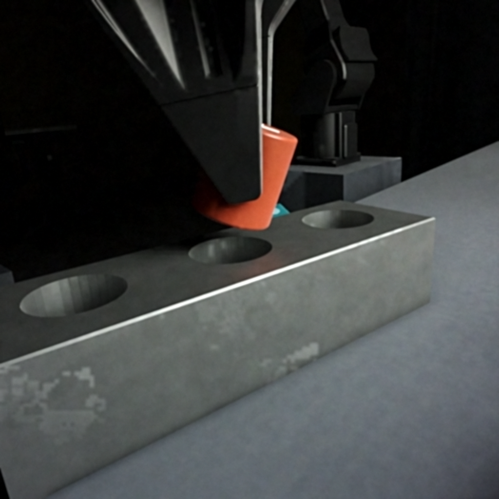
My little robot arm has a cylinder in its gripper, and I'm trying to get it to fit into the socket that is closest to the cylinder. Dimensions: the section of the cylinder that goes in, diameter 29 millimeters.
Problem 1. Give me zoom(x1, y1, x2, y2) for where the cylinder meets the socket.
zoom(160, 160, 300, 300)
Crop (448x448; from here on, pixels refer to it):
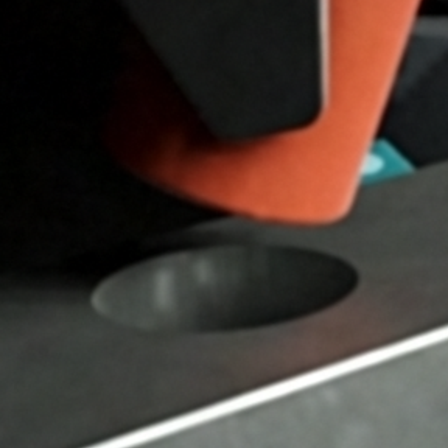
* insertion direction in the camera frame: [0.07, 0.95, 0.32]

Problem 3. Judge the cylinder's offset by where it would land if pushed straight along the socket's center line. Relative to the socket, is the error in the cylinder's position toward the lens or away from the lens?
Away from the lens

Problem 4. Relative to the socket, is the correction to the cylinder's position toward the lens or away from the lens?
Toward the lens
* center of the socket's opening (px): (225, 285)

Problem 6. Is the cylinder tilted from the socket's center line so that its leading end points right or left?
left

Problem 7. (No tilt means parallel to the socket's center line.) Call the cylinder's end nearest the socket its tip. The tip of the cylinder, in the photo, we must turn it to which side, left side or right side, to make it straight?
right

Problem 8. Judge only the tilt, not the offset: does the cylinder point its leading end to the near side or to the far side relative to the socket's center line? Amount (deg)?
far side, 3.8°

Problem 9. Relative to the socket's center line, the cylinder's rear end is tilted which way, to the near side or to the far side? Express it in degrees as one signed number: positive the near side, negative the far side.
3.8
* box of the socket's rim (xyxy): [93, 245, 359, 333]
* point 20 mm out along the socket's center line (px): (210, 107)
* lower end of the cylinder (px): (225, 174)
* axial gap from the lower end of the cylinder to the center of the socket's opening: 11.2 mm
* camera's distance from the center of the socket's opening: 15.9 cm
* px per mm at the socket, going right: 9.1
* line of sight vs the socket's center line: 71.6°
